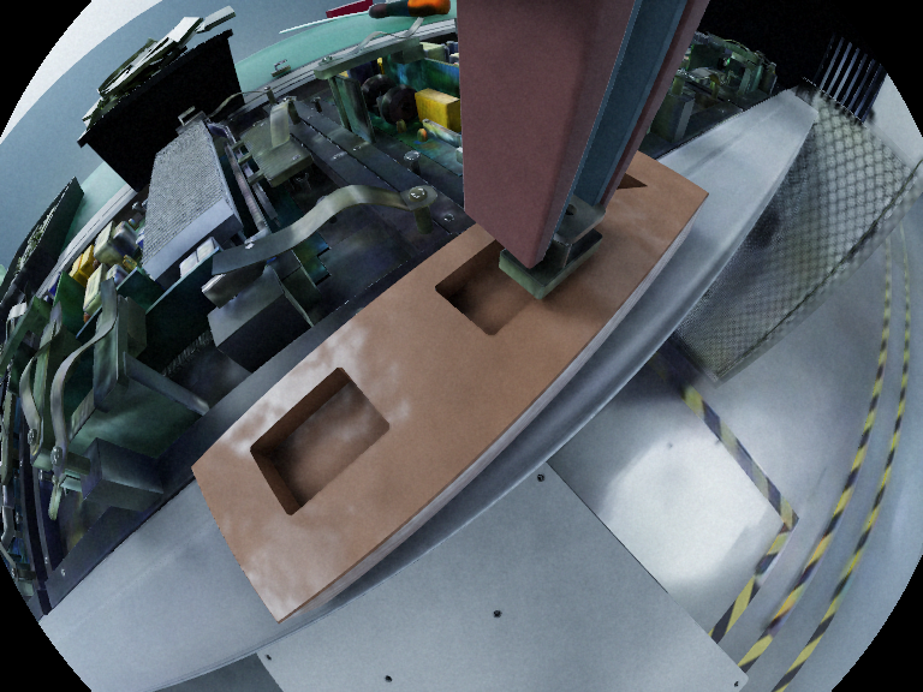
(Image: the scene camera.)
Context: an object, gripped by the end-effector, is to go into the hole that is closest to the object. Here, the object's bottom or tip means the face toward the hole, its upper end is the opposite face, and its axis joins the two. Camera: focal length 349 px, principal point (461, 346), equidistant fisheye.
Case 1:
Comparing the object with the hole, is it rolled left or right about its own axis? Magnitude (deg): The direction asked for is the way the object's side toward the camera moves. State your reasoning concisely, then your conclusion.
Across its bottom, its midline runs from (530, 241) to (571, 272)
Matched to the hole, that would run from (530, 241) to (572, 272)
So it's rolled about 2° left
Final answer: left, 2°
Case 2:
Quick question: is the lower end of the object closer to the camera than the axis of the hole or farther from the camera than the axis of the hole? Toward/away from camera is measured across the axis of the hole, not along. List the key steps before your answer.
Bottom at (551, 256), hole at (505, 273)
Gap along the axis ≈ 2.4 mm
Pushed straight in, it lands at (549, 262)
Its miss has a component of 16.2 px farther from the camera
Scale that way ≈ 3.2 px/mm
Offset = 16.2 / 3.2 = 5.1 mm
Final answer: farther
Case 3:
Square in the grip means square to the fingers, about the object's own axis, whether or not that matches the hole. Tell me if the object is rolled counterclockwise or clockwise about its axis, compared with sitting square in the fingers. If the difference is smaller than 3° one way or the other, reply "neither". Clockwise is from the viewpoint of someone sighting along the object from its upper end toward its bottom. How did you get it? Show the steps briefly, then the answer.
Across its bottom, its midline runs from (530, 241) to (571, 272)
Square in the fingers, that would run from (531, 241) to (571, 273)
So it's rolled about 1° counterclockwise
Final answer: neither
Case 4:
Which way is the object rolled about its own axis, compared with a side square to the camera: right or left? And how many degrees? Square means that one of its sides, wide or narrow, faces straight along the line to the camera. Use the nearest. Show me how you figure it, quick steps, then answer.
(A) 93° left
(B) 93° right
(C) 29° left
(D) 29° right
Across its bottom, its midline runs from (530, 241) to (571, 272)
Square to the camera, that would run from (524, 249) to (577, 263)
So it's rolled about 29° left
Final answer: C
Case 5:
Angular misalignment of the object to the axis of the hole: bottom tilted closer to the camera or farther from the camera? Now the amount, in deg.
farther, 1°
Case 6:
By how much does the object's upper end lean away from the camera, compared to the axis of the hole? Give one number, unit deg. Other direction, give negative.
-1
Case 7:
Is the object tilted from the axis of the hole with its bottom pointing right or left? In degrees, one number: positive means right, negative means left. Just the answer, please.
-3
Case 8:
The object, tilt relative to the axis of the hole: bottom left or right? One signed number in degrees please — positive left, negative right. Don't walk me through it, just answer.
3
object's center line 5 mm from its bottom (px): (554, 242)
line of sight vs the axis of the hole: 39°
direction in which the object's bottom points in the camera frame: [0.04, 0.43, 0.90]
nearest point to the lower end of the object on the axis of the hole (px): (505, 267)
